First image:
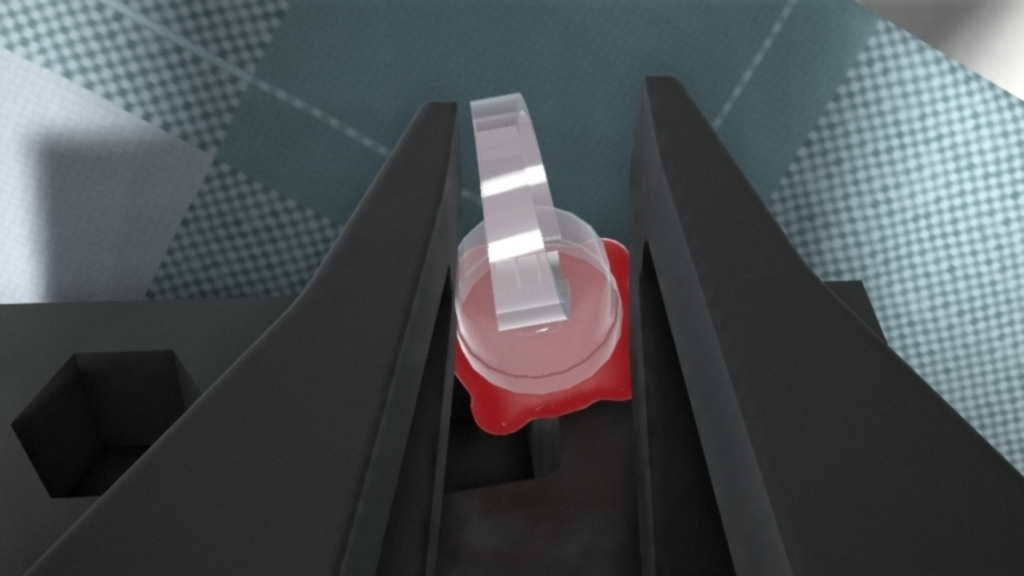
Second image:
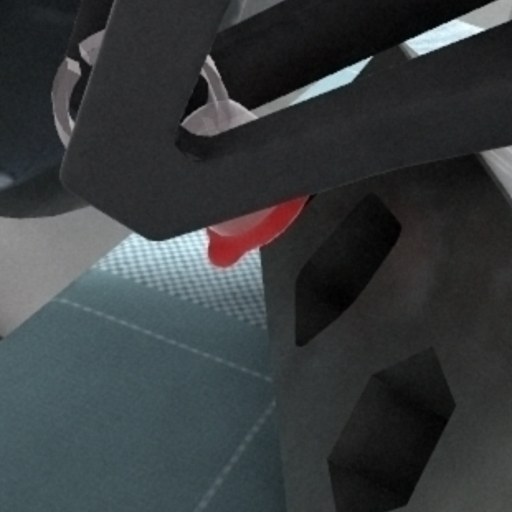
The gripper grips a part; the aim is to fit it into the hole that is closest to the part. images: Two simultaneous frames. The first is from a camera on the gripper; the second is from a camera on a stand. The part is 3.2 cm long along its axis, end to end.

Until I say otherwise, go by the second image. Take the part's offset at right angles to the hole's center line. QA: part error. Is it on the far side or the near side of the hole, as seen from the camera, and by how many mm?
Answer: Far side, 7.4 mm
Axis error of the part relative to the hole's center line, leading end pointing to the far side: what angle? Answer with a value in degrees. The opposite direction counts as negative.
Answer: 16
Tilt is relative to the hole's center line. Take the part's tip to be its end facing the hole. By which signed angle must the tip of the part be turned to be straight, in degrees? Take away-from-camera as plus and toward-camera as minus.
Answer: -16°
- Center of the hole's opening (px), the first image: (462, 405)
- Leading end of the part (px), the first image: (545, 335)
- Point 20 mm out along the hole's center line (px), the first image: (475, 289)
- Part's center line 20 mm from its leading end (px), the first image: (520, 225)
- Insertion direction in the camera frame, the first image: [-0.10, 0.65, 0.76]
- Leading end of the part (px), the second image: (268, 194)
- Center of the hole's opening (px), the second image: (341, 265)
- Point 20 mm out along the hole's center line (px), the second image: (222, 188)
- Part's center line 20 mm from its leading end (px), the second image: (156, 114)
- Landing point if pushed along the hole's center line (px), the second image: (335, 239)
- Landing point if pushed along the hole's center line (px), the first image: (532, 403)
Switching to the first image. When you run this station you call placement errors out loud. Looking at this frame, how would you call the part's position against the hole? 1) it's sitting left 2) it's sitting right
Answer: 2
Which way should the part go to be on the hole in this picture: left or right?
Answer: left
